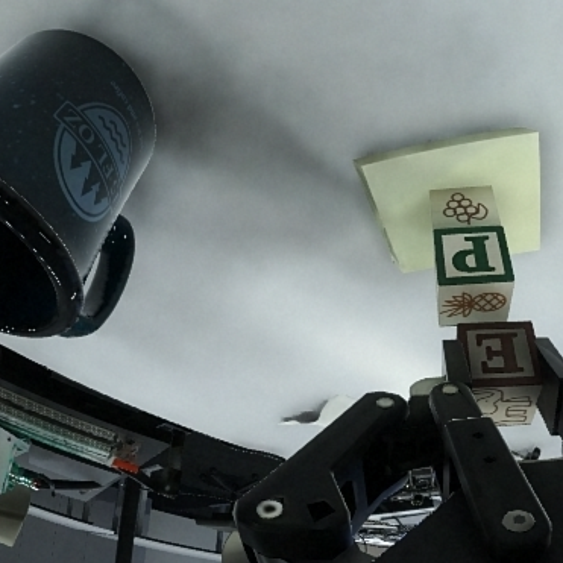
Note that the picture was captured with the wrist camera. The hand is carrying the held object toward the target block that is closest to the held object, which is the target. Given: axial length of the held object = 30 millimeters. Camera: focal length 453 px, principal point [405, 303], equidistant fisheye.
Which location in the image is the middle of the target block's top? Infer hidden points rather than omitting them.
[475, 305]
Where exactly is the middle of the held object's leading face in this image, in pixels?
[491, 345]
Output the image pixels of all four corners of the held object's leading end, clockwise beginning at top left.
[456, 322], [532, 320], [521, 365], [454, 368]
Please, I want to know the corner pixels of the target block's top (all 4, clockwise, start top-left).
[437, 284], [516, 280], [507, 323], [438, 327]
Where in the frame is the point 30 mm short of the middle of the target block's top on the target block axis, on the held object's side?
[483, 372]
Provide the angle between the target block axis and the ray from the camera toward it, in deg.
56 degrees
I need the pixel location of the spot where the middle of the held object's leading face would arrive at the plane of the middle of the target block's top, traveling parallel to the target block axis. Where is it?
[487, 320]
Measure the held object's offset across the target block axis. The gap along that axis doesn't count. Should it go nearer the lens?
Yes
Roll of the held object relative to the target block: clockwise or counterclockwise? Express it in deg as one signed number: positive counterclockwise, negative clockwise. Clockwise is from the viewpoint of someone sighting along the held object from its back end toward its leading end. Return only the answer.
-1
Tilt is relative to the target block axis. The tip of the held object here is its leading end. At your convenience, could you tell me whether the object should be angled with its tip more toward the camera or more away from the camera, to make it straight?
Toward
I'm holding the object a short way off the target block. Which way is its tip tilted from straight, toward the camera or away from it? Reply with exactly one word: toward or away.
away
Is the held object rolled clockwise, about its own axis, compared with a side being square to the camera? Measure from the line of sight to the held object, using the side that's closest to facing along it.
Yes
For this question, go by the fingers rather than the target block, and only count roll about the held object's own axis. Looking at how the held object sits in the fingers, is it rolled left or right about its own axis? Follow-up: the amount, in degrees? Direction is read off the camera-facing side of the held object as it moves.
Left, 1 degree
